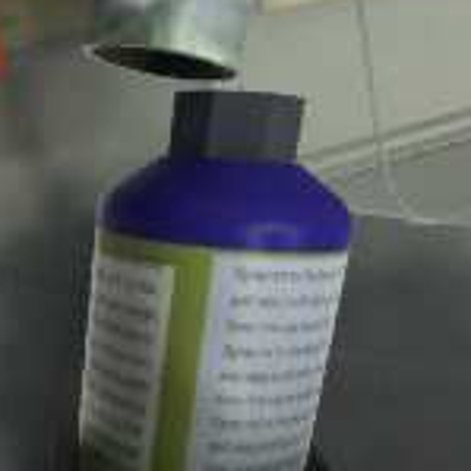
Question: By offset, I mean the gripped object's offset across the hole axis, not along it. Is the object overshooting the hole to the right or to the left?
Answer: right
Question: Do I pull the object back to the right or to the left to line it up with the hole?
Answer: left
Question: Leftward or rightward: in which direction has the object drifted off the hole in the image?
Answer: Rightward
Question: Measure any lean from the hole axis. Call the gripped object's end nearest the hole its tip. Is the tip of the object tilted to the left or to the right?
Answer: The tip is tilted to the left.
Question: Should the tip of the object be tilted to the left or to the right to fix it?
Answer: The tip should be tilted to the right.
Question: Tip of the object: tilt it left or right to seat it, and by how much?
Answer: Right by 6.4°
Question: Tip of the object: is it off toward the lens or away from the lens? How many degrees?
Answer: Toward the lens, 2.8°
